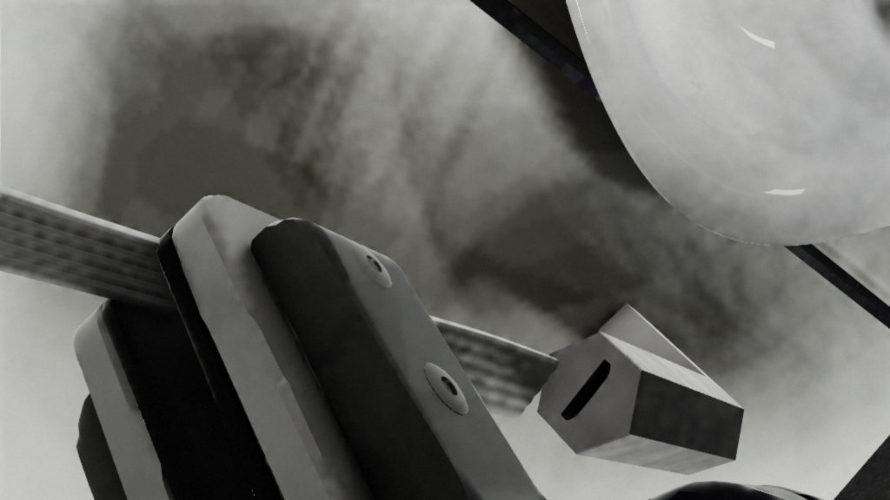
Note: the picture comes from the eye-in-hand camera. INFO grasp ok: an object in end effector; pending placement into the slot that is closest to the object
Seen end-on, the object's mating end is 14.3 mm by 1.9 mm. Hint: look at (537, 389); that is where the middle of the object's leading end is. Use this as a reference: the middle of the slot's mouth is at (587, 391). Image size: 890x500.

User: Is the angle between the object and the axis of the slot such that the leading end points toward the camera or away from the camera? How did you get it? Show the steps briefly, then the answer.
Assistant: If it were straight, the object would be seen about 33° from end-on
It's seen about 23° from end-on
Its rear end leans 33 - 23 = 10° toward the camera, so its leading end points away from the camera
=> away
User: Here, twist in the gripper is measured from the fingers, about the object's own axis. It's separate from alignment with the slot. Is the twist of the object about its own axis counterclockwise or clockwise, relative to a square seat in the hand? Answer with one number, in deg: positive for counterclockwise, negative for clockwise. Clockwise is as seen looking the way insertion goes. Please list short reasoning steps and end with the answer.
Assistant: Across its leading end, its midline runs from (515, 418) to (559, 360)
Square in the fingers, that would run from (510, 411) to (565, 367)
So it's rolled about 14° counterclockwise
=> 14
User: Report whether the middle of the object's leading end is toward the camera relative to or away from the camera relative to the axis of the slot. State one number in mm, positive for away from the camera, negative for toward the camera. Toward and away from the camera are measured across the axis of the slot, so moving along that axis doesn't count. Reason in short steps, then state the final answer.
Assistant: Leading end at (537, 389), slot at (587, 391)
Gap along the axis ≈ 21.3 mm
Pushed straight in, it lands at (590, 404)
Its miss has a component of 6.6 px toward the camera
Scale that way ≈ 4.17 px/mm
Offset = 6.6 / 4.17 = 1.6 mm
=> -1.6
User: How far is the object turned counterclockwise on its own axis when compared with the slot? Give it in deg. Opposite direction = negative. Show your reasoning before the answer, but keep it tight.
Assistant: Across its leading end, its midline runs from (515, 418) to (559, 360)
Matched to the slot, that would run from (514, 417) to (561, 362)
So it's rolled about 3° counterclockwise
=> 3
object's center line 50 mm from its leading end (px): (404, 347)
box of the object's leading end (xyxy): [513, 359, 560, 419]
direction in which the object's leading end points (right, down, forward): [0.47, 0.26, 0.84]
